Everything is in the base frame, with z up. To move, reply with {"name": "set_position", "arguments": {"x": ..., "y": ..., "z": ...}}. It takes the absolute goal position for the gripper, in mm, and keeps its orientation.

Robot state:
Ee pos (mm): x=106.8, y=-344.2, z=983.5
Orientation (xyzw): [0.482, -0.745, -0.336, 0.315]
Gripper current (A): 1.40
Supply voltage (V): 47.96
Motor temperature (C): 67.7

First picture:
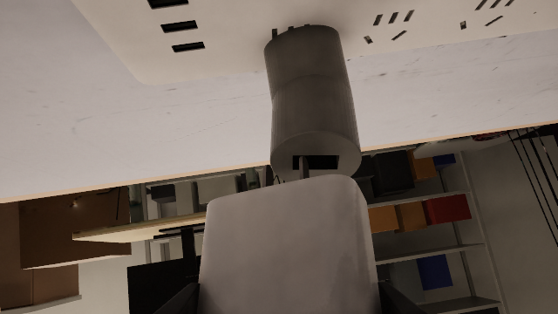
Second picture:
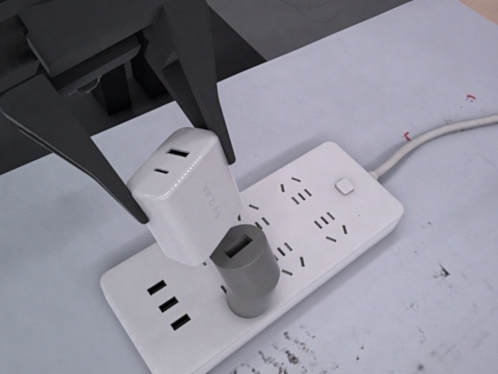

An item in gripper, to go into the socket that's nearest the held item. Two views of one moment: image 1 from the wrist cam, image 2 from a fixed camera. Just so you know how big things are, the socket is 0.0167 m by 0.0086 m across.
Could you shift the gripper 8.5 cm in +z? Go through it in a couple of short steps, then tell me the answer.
Now at x=106.8, y=-344.2, z=983.5
Move by x=0.0, y=0.0, z=85.0
x: 106.8 + 0.0 = 106.8
y: -344.2 + 0.0 = -344.2
z: 983.5 + 85.0 = 1068.5
Final answer: {"name": "set_position", "arguments": {"x": 106.8, "y": -344.2, "z": 1068.5}}
